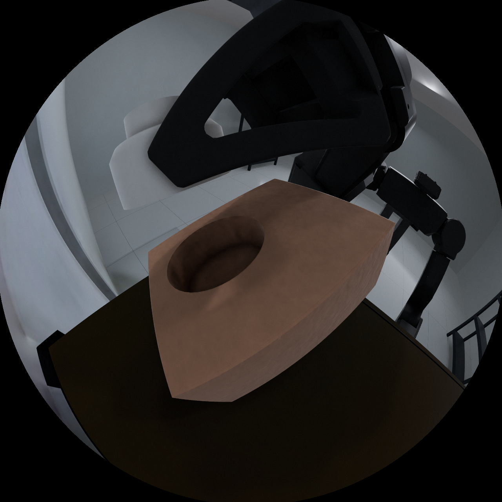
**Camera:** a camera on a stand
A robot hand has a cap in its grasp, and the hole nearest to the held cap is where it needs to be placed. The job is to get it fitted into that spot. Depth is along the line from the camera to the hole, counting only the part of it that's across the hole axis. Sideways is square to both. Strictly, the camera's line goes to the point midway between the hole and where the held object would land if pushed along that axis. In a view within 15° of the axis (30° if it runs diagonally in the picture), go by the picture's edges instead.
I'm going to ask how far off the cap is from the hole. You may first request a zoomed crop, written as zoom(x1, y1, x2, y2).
zoom(20, 50, 320, 350)
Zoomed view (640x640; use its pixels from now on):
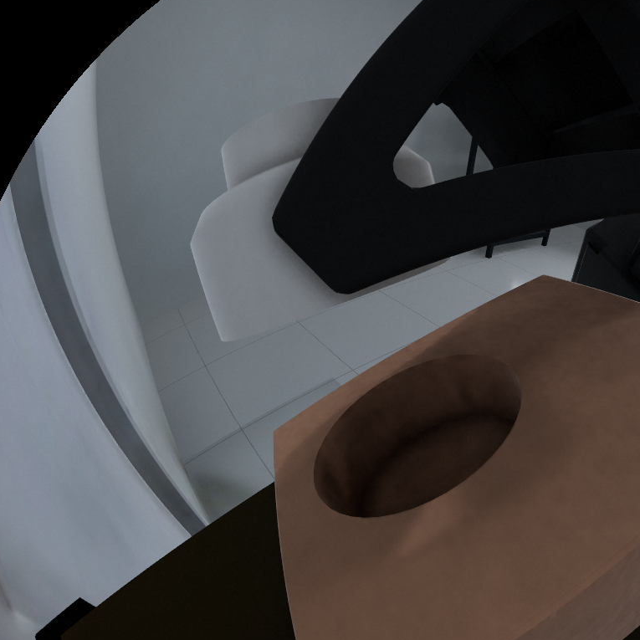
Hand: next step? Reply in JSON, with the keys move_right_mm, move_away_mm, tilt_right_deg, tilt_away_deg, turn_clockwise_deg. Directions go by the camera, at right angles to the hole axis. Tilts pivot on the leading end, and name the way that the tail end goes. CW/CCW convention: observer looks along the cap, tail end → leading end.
{"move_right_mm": 0.2, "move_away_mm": -8.1, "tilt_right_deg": -10, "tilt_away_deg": -3, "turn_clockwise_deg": 0}
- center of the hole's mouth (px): (409, 421)
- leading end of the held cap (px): (334, 288)
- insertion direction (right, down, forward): [0.29, 0.71, 0.65]
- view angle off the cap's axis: 83°
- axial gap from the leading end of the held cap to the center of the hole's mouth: 30 mm
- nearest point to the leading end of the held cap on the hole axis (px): (339, 294)
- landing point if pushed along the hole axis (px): (399, 405)
